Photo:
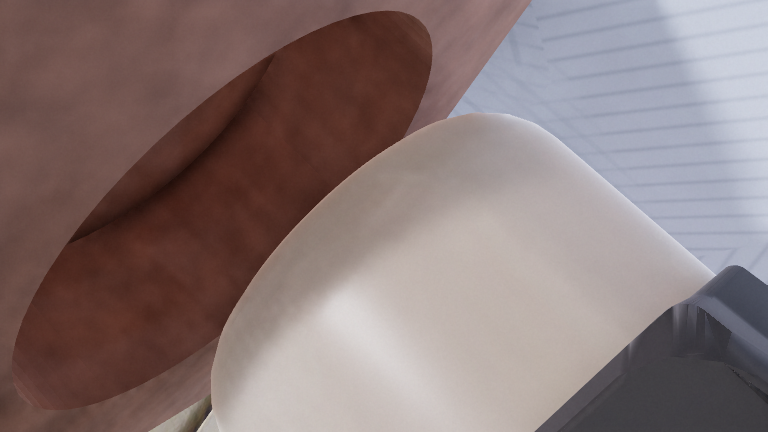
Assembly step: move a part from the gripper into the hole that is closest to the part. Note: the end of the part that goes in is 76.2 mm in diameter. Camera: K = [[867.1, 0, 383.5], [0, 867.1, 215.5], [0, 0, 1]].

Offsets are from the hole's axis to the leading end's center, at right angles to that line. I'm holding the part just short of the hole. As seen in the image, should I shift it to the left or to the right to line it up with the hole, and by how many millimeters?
To the left, 9.3 mm
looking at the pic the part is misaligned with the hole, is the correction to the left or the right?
to the left
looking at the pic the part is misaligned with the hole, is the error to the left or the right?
to the right
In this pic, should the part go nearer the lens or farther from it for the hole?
Nearer
